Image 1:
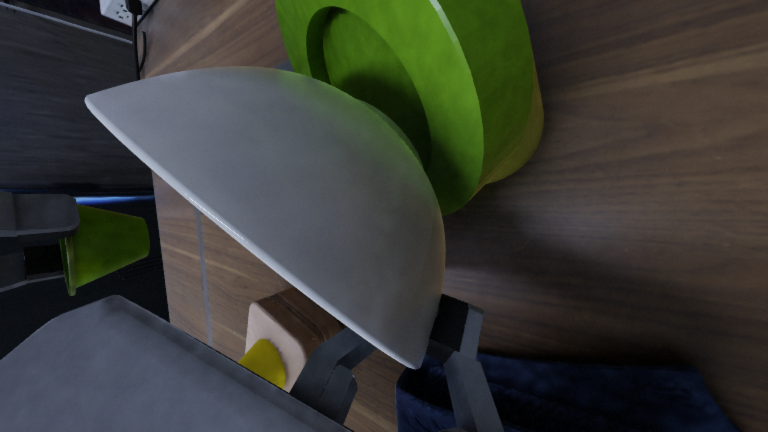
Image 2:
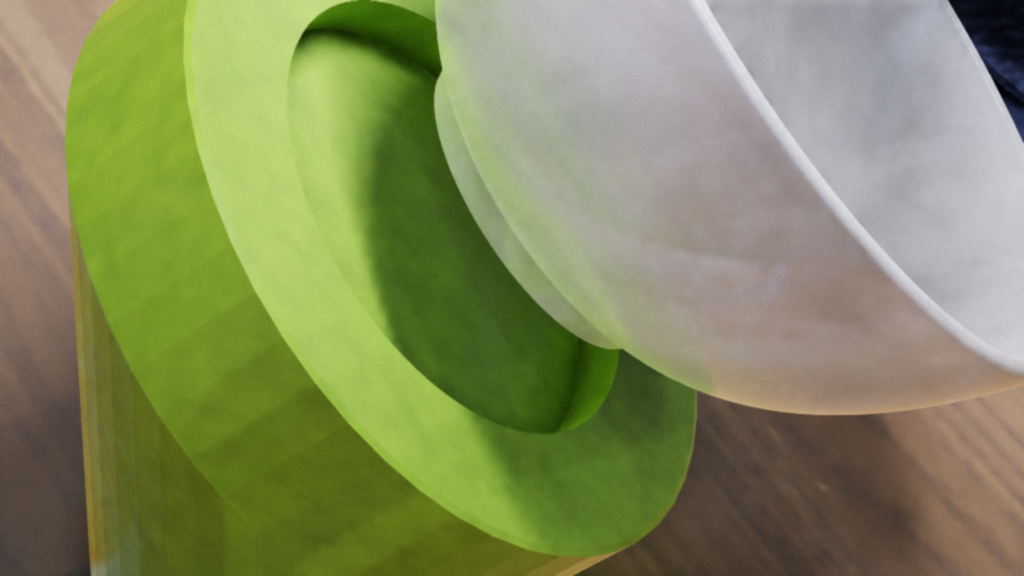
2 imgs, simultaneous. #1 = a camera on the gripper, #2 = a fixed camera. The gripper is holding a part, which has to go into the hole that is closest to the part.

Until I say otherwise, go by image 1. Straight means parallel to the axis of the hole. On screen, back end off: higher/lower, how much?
Lower, 8°
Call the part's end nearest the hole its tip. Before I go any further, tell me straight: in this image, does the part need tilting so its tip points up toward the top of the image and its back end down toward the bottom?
No
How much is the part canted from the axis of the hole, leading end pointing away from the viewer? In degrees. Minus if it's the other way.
+3
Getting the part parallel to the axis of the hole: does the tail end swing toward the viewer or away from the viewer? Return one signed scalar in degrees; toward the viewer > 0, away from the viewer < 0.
-3
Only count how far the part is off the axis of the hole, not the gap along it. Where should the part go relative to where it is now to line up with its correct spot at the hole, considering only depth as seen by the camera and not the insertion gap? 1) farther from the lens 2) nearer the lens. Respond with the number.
2
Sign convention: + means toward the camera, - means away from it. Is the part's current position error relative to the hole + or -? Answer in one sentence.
The error is -.
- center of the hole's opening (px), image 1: (364, 113)
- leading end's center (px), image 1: (375, 151)
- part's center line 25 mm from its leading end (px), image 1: (342, 185)
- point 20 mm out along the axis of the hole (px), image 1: (331, 136)
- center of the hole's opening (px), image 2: (461, 212)
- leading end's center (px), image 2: (539, 204)
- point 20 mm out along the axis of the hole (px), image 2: (547, 158)
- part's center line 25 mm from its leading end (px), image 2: (653, 131)
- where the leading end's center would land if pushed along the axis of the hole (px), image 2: (520, 216)
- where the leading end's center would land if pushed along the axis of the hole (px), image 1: (382, 146)
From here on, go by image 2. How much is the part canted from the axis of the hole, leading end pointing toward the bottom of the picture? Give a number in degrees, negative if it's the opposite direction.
+1
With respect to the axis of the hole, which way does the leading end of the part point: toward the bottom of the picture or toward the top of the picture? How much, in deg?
1° down
